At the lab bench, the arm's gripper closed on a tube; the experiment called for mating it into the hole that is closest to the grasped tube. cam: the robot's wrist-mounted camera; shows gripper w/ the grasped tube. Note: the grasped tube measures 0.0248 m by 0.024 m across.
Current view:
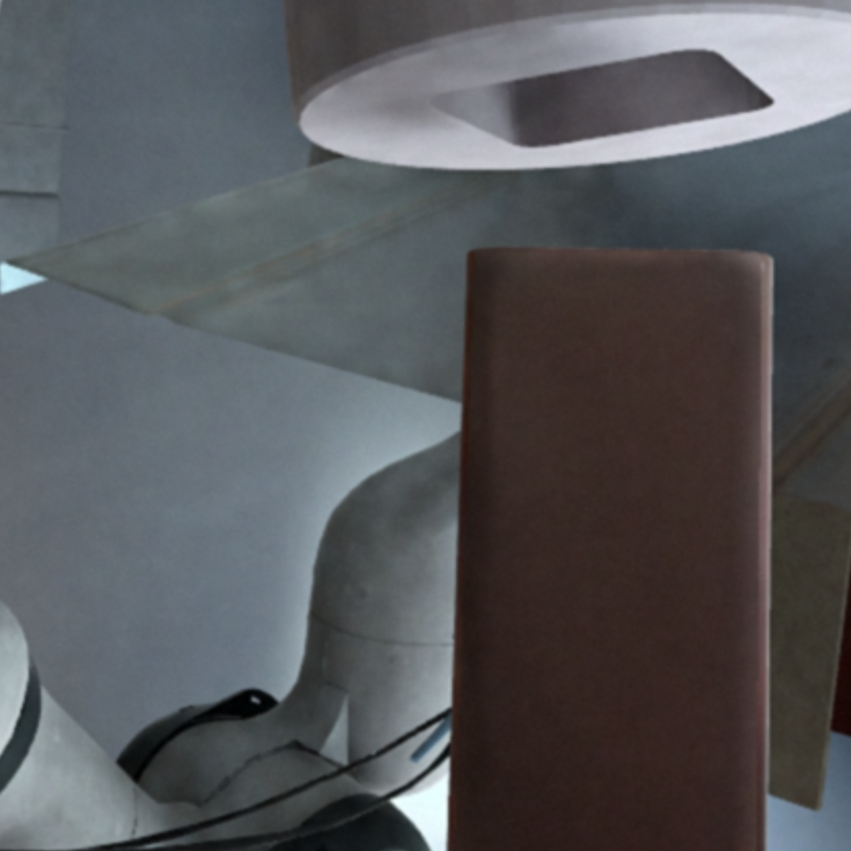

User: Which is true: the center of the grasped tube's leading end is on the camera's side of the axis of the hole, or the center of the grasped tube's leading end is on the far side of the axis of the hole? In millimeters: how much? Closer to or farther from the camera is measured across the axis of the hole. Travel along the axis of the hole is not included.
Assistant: Camera's side, 1.6 mm
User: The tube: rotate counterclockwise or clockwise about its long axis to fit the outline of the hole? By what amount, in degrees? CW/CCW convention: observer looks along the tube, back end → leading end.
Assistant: Counterclockwise, 15°
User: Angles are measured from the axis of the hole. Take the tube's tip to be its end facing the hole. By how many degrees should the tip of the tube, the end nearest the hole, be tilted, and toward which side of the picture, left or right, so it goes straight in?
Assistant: 7° to the left
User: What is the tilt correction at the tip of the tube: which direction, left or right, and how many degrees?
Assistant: Left, 7°
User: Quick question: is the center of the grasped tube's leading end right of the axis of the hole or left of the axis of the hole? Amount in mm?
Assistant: Left, 0.2 mm
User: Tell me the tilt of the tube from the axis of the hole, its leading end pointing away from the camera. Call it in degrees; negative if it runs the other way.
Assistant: +1
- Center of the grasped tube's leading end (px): x=625, y=272
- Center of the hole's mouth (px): x=608, y=102
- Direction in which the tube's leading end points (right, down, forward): [0.01, -0.99, 0.15]
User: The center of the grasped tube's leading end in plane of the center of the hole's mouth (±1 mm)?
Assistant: No
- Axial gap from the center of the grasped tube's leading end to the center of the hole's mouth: 14.9 mm
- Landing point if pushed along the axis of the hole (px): x=606, y=98
